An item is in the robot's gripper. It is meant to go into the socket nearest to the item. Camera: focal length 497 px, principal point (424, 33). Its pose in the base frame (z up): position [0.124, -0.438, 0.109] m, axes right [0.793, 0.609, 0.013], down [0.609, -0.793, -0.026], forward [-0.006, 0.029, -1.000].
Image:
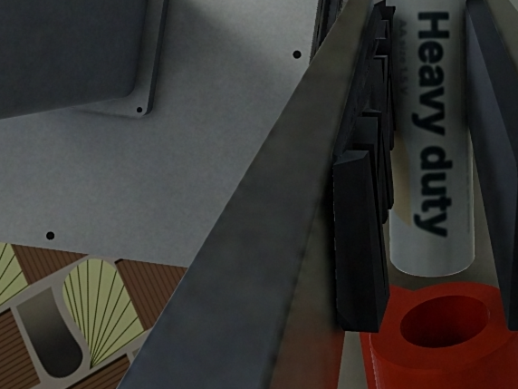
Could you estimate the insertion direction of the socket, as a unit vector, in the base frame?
[0.73, -0.69, 0.00]
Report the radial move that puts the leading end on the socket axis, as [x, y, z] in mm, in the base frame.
[0.3, 0.3, -2.7]
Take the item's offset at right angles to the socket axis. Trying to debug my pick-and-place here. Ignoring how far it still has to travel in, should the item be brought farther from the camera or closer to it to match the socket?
Farther
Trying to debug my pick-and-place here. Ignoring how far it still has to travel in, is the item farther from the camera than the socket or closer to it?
Closer
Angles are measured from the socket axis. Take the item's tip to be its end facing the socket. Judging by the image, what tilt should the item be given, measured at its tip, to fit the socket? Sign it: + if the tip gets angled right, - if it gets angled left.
8.1°
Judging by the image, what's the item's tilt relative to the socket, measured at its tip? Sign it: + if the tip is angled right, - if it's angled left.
-8.1°
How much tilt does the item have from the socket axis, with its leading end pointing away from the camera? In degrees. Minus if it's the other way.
-0.8
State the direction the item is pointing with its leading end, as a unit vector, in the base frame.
[0.62, -0.78, 0.02]
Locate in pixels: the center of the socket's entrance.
(444, 319)
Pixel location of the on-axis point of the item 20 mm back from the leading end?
(429, 141)
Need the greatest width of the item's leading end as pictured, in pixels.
84
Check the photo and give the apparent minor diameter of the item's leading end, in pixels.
35
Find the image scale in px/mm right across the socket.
5.8
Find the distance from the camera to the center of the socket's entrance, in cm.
9.9 cm
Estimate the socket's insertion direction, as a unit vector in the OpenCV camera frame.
[0.16, 0.99, -0.02]
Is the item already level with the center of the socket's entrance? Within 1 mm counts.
no
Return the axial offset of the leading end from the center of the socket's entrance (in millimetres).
11.3
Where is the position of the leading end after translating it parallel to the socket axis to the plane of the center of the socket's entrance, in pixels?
(443, 328)
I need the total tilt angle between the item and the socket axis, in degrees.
8.1
